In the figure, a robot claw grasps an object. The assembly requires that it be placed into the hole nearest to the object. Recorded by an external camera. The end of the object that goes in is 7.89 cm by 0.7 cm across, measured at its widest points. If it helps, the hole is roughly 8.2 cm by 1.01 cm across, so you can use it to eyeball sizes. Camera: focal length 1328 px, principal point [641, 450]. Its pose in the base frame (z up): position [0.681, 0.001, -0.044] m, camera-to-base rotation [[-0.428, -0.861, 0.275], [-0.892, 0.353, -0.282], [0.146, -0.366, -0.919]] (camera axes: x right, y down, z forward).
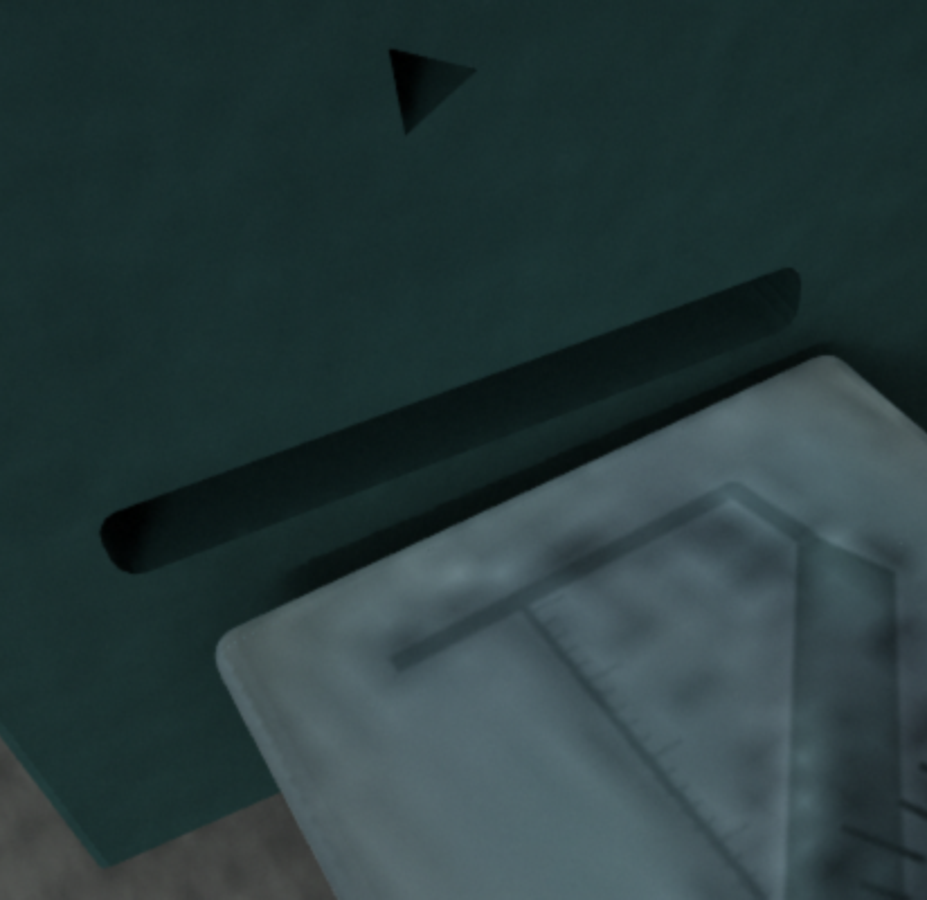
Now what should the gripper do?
Swing the object's tail end 6° to the left, pivoting on its leading end. Shift the object 1.9 mm to the left and 8.4 mm nearer to the camera. Then slide it straight in.
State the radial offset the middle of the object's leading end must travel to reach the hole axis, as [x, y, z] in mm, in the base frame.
[2.9, 4.0, 7.1]
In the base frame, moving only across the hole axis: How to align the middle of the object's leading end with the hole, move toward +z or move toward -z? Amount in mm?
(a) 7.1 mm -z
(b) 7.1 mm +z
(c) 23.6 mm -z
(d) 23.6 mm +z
b
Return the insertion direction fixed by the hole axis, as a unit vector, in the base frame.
[0.92, 0.00, -0.38]
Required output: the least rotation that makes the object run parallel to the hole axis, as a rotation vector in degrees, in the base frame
[-2, -3, -5]
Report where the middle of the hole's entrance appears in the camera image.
[481, 412]
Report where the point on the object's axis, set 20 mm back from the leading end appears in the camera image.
[644, 611]
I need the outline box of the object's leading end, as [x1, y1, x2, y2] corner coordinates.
[205, 342, 827, 669]
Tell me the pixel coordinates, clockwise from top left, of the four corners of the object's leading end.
[205, 631], [827, 342], [824, 382], [222, 669]
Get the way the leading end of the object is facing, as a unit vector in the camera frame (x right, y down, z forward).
[-0.53, -0.59, 0.61]
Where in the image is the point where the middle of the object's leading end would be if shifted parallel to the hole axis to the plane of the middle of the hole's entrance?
[520, 446]
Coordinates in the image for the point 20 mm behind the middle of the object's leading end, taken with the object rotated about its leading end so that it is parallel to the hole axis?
[628, 624]
